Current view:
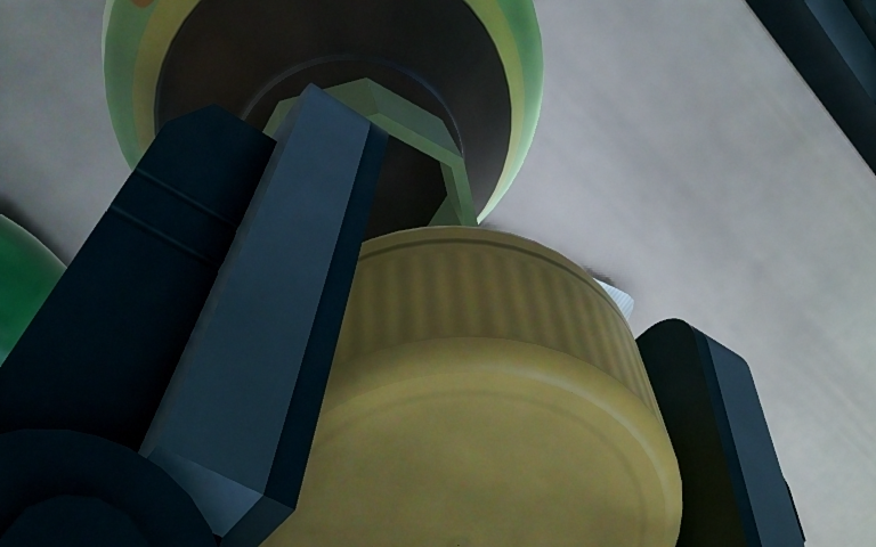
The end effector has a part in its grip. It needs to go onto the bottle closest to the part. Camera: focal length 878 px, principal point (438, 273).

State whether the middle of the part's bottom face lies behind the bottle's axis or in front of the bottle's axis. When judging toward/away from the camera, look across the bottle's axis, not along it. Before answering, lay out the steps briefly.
Leading end at (443, 395), bottle at (362, 233)
Gap along the axis ≈ 27.2 mm
Pushed straight on, it lands at (399, 248)
Its miss has a component of 24.4 px away from the viewer
Scale that way ≈ 8.31 px/mm
Offset = 24.4 / 8.31 = 2.9 mm
Final answer: behind
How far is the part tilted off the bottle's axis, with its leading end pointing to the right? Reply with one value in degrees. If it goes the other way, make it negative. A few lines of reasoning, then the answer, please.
Leading end at (443, 395)
10 mm back along its center line: (452, 479)
If it were straight, that would be at (468, 477)
The difference has a component of 15.3 px to the left
At about 13.95 px/mm, that's 15.3 / 13.95 = 1.1 mm
Its tail end leans asin(1.1 / 10) = 6° that way, so its leading end points to the right
Final answer: 6
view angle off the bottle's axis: 26°
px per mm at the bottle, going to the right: 9.4
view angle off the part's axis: 36°
